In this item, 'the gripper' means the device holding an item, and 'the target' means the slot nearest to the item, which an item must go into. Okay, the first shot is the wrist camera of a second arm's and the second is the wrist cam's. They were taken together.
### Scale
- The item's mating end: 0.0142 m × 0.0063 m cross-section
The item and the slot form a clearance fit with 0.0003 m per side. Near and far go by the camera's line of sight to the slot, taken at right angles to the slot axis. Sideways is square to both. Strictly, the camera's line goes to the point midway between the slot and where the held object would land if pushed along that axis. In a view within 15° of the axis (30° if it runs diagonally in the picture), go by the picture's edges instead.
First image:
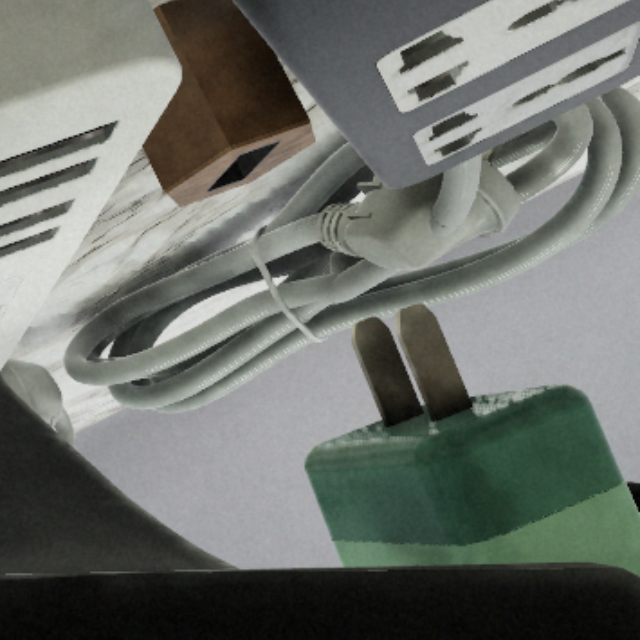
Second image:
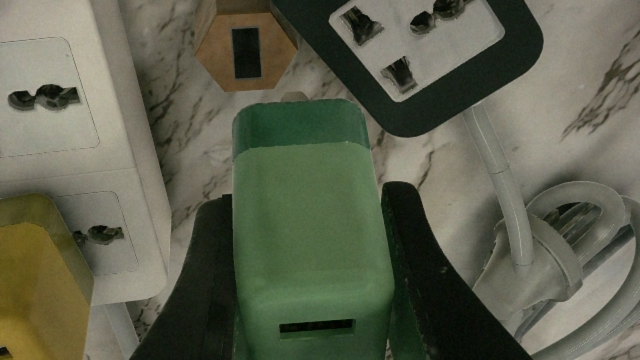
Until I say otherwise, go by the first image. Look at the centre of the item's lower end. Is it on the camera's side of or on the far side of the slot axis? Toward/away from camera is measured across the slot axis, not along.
far side
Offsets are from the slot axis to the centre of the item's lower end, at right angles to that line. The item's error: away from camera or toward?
Away from the camera.
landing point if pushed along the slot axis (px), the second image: (285, 50)
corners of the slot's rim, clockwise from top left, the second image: (231, 29), (258, 27), (261, 77), (235, 78)
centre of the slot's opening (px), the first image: (242, 167)
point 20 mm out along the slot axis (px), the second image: (250, 98)
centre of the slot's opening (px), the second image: (246, 53)
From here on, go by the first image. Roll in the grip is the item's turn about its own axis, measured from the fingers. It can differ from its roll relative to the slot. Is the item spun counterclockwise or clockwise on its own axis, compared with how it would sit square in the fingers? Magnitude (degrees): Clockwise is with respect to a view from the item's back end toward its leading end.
clockwise, 1 degree
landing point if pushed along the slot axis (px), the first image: (298, 147)
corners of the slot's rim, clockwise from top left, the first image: (240, 154), (281, 140), (244, 178), (206, 192)
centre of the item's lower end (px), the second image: (294, 113)
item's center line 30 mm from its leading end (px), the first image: (466, 511)
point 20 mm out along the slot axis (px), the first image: (302, 286)
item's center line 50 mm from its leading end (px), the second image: (311, 298)
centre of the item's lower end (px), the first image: (385, 313)
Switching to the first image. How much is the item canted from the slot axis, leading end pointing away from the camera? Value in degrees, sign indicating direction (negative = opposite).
-6
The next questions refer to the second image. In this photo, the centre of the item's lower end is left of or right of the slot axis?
right
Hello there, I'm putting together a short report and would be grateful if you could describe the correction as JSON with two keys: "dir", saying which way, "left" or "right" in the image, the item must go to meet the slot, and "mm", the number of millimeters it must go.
{"dir": "left", "mm": 9.9}
